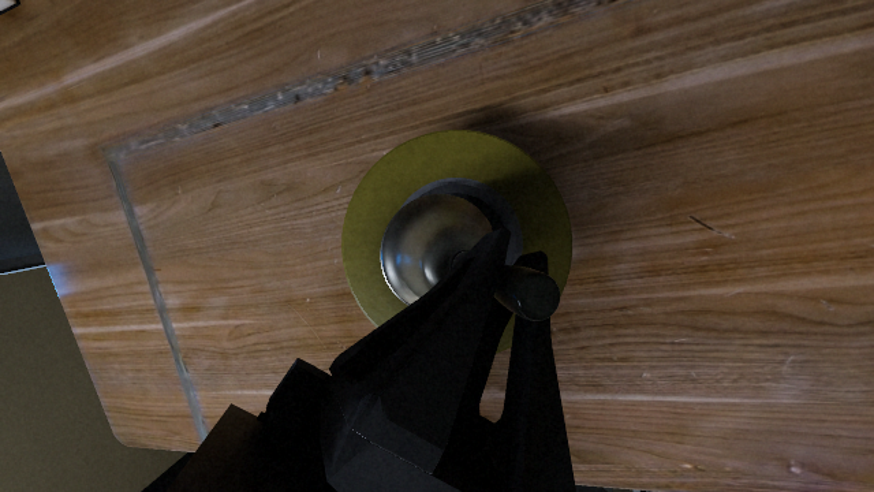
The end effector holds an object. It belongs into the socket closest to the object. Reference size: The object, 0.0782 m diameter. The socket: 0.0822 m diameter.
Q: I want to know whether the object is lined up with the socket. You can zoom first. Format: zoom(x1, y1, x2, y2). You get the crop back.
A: zoom(240, 40, 590, 390)
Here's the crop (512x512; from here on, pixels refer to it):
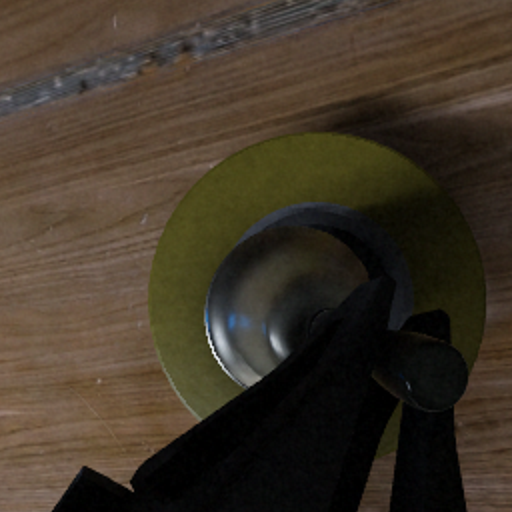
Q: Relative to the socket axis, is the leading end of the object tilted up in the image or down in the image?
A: Up
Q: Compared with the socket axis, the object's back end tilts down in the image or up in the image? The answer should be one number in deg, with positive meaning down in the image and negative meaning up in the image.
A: 6
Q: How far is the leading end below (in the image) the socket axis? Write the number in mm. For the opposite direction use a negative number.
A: 7.5
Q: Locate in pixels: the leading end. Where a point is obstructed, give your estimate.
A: (293, 313)
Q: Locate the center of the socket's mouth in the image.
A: (315, 298)
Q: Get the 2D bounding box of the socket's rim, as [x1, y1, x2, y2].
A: [229, 211, 403, 385]
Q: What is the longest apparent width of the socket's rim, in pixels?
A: 176
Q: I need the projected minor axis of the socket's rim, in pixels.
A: 174
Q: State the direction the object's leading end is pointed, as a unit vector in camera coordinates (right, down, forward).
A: [-0.20, -0.07, 0.98]
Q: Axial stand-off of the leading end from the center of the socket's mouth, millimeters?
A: Can't tell exactly from nearly end-on: roughly 0 to 17 mm. A look from the side would help.
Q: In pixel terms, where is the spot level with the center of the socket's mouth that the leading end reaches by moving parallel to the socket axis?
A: (293, 314)
